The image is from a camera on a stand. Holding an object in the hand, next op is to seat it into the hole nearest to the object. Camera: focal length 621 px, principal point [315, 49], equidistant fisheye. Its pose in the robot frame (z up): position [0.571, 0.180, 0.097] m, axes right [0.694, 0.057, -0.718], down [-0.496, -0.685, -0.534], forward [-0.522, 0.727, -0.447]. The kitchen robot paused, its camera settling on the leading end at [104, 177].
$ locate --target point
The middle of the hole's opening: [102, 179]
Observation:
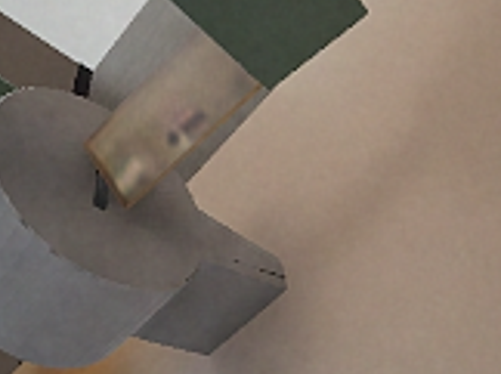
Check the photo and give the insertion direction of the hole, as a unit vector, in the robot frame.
[-0.93, -0.38, 0.00]
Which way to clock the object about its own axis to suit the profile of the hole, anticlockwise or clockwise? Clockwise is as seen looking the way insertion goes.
Clockwise
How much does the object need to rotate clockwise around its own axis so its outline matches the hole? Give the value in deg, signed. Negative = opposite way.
41
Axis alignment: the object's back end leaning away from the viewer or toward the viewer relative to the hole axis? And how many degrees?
4° away
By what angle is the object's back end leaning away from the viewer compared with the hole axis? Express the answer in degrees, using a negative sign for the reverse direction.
4
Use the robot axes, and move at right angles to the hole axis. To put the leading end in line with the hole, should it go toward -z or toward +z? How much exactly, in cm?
0.0 cm
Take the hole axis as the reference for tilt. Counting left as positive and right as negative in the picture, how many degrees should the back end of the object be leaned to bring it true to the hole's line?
5°
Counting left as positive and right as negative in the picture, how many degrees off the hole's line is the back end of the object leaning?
-5°
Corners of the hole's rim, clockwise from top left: [99, 150], [111, 157], [106, 212], [93, 205]
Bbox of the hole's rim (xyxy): [93, 150, 111, 212]
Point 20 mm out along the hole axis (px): [151, 120]
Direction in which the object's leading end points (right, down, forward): [-0.72, 0.68, 0.14]
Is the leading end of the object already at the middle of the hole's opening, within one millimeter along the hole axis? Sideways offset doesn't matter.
Yes
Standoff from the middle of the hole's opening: 0.1 cm
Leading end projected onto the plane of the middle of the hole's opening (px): [102, 179]
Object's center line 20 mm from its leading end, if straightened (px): [153, 118]
